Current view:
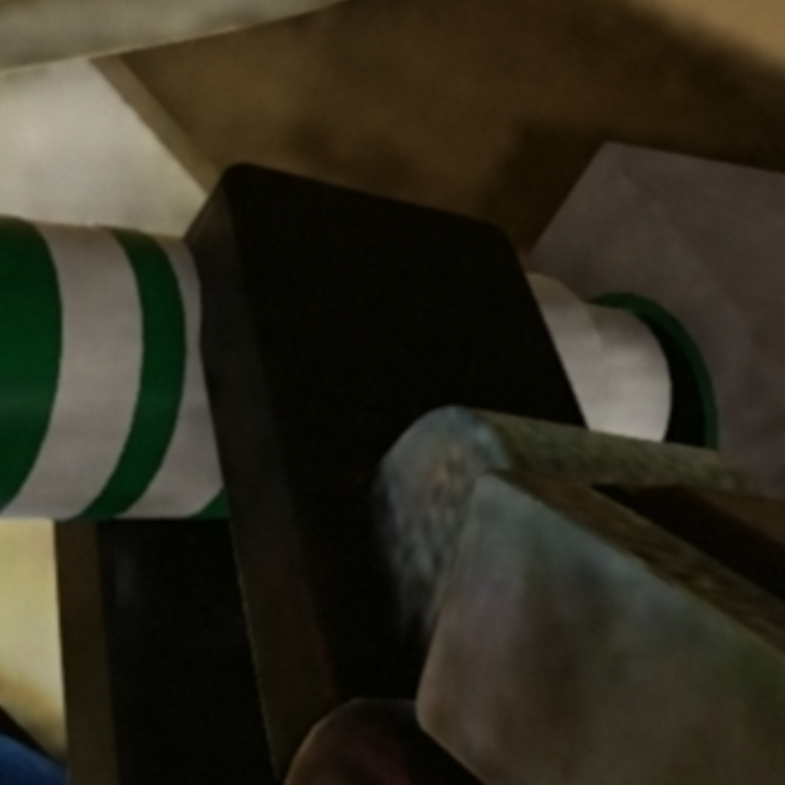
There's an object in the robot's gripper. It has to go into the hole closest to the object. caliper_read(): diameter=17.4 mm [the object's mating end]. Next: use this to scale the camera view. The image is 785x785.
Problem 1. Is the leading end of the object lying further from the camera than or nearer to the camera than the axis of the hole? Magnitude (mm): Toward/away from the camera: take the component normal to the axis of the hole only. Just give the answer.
nearer, 1.6 mm
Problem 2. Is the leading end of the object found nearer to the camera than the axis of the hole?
yes
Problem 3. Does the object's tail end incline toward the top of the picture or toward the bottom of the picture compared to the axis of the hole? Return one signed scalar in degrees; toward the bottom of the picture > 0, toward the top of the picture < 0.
0.0
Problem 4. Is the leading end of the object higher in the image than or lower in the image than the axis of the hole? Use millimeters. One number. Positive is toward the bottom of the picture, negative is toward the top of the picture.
-2.7
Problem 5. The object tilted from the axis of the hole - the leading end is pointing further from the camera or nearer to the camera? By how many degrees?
nearer, 0.2 deg
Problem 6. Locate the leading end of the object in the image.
x=609, y=394
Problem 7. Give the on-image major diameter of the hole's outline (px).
249 px
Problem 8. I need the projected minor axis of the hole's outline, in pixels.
170 px
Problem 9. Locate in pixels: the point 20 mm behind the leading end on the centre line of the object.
x=412, y=384
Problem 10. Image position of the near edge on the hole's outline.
x=706, y=434
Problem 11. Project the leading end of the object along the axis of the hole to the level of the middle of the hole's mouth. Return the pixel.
x=630, y=395
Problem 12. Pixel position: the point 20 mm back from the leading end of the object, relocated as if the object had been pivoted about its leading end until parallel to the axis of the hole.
x=412, y=384
